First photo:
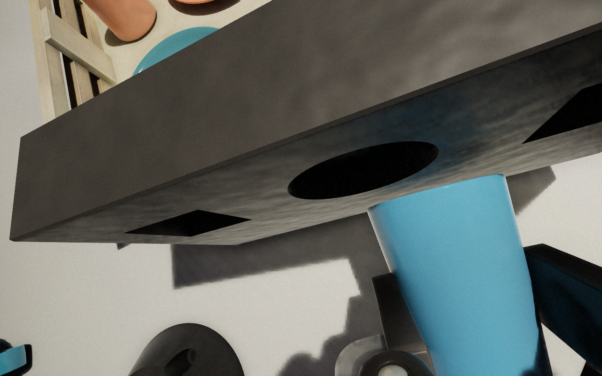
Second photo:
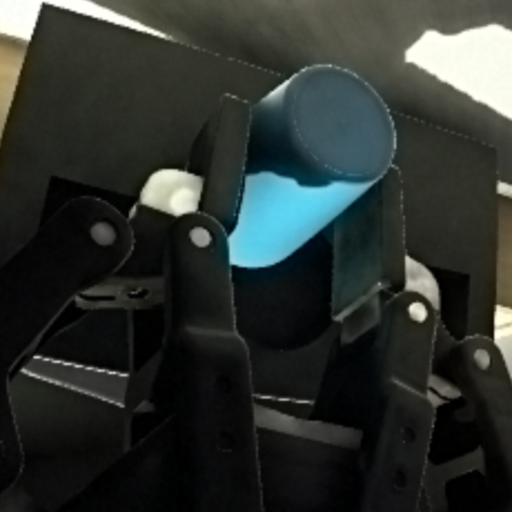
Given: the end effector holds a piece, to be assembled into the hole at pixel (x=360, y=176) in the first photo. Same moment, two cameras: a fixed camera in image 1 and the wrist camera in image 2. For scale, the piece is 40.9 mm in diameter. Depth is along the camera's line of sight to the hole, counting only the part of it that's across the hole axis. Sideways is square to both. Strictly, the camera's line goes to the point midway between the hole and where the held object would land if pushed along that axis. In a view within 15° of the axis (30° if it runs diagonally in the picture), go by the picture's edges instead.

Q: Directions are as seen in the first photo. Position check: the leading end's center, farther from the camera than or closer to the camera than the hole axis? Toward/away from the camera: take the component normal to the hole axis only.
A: Farther
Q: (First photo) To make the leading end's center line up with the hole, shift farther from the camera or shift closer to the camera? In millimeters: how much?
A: Closer, 21 mm
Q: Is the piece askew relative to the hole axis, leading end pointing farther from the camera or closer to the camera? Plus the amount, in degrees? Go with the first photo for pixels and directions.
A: Closer, 6°
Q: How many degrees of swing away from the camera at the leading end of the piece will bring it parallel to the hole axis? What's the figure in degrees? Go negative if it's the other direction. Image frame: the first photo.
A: 6
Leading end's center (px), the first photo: (428, 193)
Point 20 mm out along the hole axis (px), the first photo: (379, 247)
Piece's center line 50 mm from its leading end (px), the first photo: (481, 358)
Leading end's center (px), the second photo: (246, 199)
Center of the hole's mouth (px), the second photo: (283, 281)
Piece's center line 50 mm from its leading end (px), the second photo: (335, 128)
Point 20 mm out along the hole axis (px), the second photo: (315, 272)
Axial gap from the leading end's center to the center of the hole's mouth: 6 mm
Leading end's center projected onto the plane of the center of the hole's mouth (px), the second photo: (238, 204)
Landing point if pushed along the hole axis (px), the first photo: (422, 175)
